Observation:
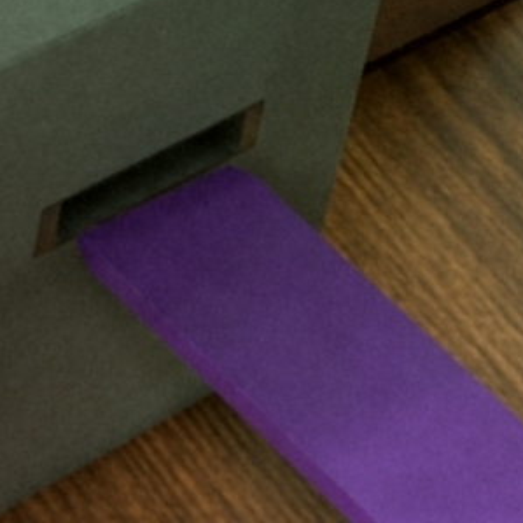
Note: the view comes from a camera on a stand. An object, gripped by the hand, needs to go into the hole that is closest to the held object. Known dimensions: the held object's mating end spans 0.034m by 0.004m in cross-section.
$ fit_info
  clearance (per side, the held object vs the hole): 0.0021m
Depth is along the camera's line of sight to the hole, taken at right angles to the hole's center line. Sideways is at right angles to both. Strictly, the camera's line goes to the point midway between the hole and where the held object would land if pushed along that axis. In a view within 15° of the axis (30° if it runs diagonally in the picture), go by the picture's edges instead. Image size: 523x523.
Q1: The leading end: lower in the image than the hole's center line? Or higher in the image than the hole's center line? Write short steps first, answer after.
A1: Leading end at (153, 202), hole at (152, 176)
Gap along the axis ≈ 1.7 mm
Pushed straight in, it lands at (145, 196)
Its miss has a component of 18.8 px toward the bottom of the picture
Scale that way ≈ 6.69 px/mm
Offset = 18.8 / 6.69 = 2.8 mm
Final answer: Lower

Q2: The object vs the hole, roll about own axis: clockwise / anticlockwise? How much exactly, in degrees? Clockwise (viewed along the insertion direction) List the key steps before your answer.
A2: Across its leading end, its midline runs from (74, 239) to (228, 167)
Matched to the hole, that would run from (73, 242) to (230, 163)
So it's rolled about 3° clockwise
Final answer: Clockwise, 3°

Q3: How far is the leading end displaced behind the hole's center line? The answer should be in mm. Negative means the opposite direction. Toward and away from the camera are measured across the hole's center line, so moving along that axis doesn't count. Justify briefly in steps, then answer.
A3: Leading end at (153, 202), hole at (152, 176)
Gap along the axis ≈ 1.7 mm
Pushed straight in, it lands at (145, 196)
Its miss has a component of 7.5 px away from the viewer
Scale that way ≈ 3.22 px/mm
Offset = 7.5 / 3.22 = 2.3 mm
Final answer: +2.3

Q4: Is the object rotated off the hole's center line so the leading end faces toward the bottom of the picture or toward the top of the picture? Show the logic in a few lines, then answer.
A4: Leading end at (153, 202)
50 mm back along its center line: (382, 417)
If it were straight, that would be at (389, 396)
The difference has a component of 20.9 px toward the bottom of the picture
At about 6.98 px/mm, that's 20.9 / 6.98 = 3.0 mm
Its tail end leans asin(3.0 / 50) = 3° that way, so its leading end points toward the top of the picture
Final answer: Up

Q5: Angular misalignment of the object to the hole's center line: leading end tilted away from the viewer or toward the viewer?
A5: Toward

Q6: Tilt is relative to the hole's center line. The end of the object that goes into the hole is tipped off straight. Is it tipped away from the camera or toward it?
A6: toward
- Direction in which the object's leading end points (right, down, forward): [-0.69, -0.60, 0.40]
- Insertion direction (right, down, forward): [-0.71, -0.53, 0.45]
